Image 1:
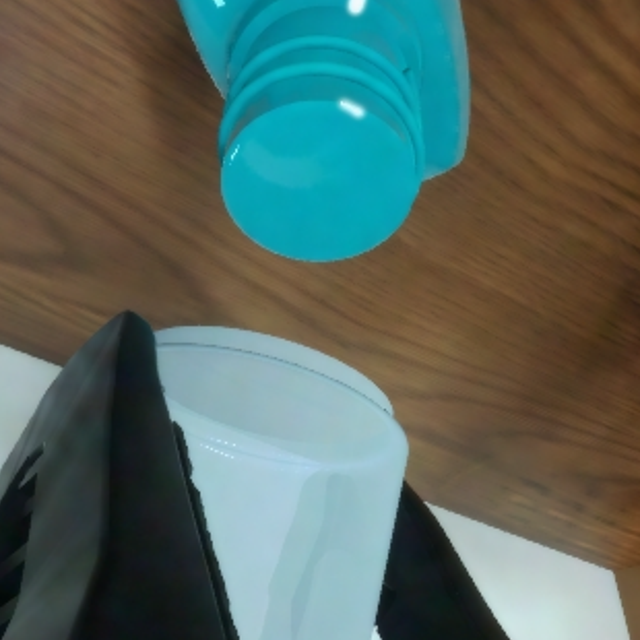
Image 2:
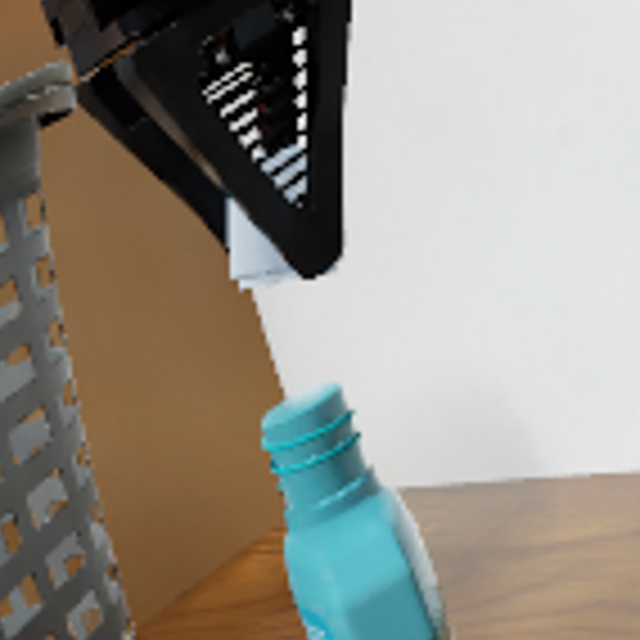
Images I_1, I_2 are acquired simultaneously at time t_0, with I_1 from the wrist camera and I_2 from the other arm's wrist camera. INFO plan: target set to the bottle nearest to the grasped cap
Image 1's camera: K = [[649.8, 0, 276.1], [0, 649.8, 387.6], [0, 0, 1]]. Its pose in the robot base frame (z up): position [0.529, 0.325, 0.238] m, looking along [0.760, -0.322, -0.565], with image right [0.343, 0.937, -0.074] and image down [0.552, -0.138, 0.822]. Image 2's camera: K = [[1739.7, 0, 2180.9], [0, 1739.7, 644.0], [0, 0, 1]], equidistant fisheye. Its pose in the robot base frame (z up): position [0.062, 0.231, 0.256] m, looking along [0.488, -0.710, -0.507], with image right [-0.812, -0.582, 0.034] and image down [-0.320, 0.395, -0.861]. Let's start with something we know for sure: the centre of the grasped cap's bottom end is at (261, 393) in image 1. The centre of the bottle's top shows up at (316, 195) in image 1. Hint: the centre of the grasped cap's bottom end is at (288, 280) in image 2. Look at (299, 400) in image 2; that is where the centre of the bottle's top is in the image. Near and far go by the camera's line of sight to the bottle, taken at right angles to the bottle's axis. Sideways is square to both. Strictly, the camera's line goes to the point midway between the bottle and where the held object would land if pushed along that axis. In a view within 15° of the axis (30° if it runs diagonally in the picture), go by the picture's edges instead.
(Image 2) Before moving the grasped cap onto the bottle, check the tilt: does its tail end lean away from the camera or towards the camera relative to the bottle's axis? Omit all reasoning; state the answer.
away

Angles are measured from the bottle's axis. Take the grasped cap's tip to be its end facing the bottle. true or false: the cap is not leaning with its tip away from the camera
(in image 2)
true

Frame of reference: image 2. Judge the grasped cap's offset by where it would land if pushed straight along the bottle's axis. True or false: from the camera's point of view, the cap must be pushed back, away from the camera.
False

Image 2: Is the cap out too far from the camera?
Yes

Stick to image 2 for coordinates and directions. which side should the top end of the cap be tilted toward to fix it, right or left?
left

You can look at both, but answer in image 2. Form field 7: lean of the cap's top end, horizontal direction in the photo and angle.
Right, 14°
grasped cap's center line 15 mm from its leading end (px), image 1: (227, 521)
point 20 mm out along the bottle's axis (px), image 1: (310, 307)
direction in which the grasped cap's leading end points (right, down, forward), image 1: [0.23, -0.90, 0.38]
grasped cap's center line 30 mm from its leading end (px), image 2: (283, 160)
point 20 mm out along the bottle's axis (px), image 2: (278, 327)
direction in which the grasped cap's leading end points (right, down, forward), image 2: [-0.06, 0.96, 0.27]
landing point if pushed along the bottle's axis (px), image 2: (319, 389)
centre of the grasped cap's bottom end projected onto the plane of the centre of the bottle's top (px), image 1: (280, 218)

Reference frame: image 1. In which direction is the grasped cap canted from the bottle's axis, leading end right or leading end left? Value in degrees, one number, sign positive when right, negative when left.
9

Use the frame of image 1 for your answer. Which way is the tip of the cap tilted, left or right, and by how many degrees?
Right, 9 degrees
